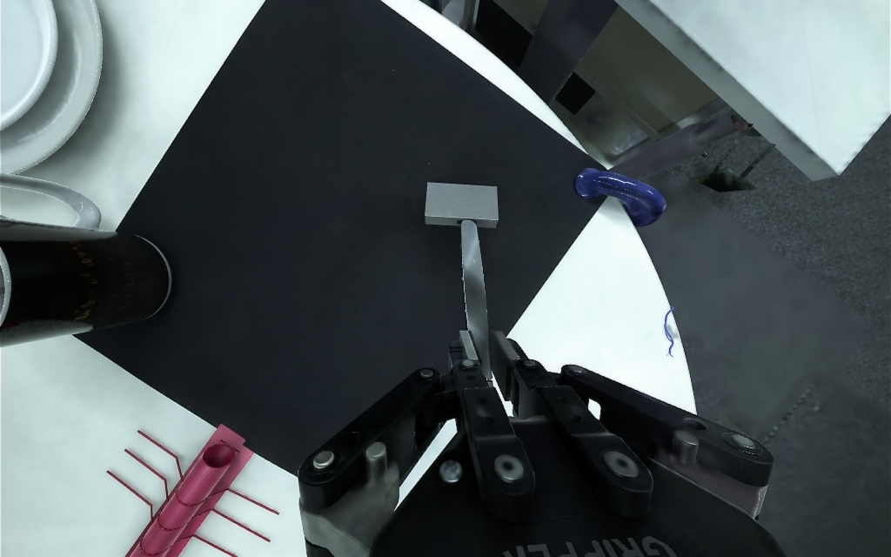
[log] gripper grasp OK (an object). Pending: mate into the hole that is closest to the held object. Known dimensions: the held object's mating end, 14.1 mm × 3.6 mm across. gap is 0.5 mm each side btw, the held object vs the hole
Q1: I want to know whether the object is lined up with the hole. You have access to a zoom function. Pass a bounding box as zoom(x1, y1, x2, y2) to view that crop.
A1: zoom(410, 180, 510, 280)
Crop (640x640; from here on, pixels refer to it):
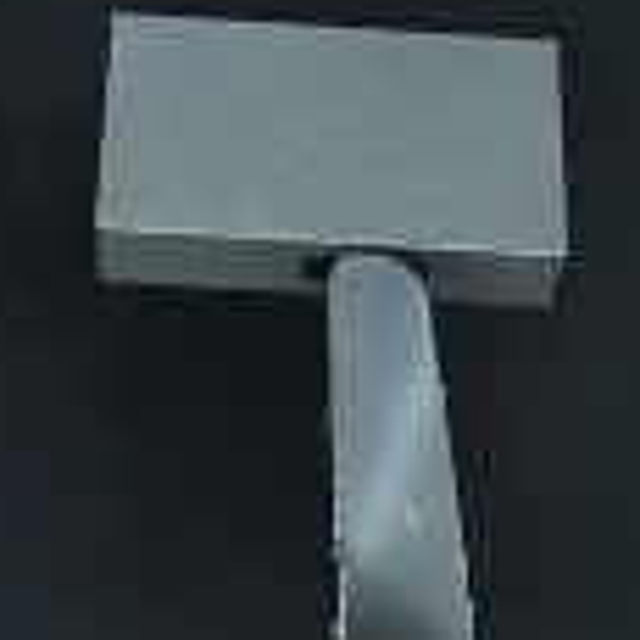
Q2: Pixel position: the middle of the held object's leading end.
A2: [370, 263]
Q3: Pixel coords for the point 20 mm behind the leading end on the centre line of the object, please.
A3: [383, 406]
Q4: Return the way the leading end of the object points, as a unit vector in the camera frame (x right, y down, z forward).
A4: [-0.04, -0.90, 0.43]
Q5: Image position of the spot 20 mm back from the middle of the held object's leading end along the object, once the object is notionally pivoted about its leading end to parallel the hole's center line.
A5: [369, 409]
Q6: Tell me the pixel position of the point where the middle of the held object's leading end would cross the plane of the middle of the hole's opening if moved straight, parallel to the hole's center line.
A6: [370, 248]
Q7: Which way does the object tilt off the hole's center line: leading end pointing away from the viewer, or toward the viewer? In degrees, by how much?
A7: away, 1.5 deg
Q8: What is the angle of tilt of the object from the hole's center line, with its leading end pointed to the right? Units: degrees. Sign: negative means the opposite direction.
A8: -4.6
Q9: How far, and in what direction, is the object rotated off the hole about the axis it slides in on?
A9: 13.7 degrees clockwise
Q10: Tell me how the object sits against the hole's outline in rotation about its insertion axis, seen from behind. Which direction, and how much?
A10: Clockwise, 13.7 degrees
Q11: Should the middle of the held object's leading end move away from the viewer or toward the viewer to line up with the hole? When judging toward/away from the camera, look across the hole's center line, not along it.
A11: away
